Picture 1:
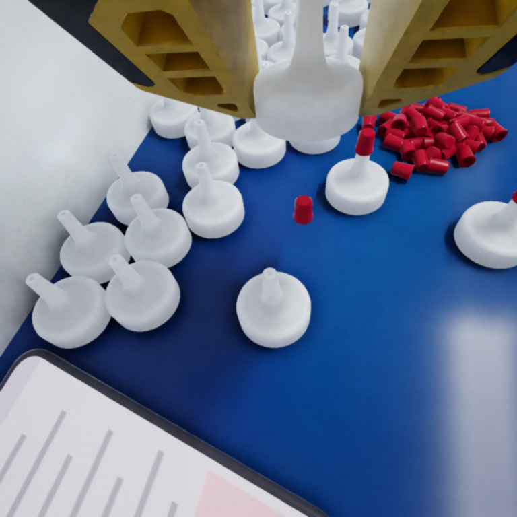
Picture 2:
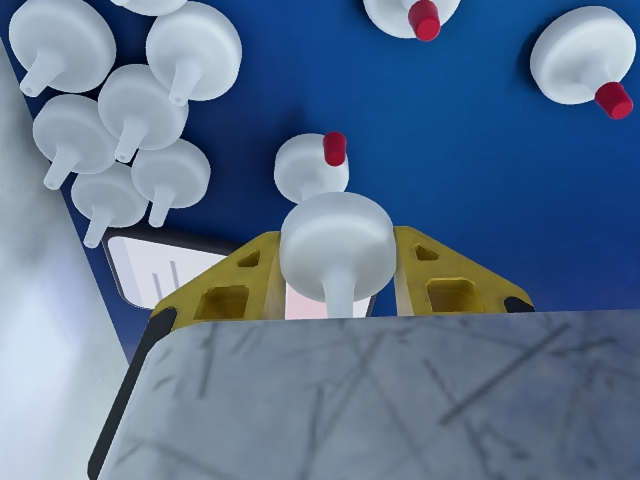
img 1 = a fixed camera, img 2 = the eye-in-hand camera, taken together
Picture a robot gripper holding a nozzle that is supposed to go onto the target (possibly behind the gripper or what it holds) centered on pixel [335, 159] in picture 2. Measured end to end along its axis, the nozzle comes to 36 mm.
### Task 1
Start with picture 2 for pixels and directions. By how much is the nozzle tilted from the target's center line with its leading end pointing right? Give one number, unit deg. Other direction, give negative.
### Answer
0

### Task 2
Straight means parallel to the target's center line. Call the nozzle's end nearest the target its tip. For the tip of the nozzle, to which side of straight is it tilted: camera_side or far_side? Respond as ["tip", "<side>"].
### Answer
["tip", "far_side"]

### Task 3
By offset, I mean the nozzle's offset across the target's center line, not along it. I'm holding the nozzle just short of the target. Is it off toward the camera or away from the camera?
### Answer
It's off toward the camera.
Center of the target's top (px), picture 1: (303, 200)
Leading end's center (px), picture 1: (306, 114)
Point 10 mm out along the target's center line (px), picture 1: (304, 182)
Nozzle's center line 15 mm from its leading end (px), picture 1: (308, 62)
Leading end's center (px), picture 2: (337, 238)
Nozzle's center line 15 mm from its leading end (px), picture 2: (338, 274)
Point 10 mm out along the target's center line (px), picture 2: (335, 179)
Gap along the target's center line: 37.9 mm
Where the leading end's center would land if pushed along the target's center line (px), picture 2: (334, 156)
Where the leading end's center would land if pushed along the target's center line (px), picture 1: (303, 197)
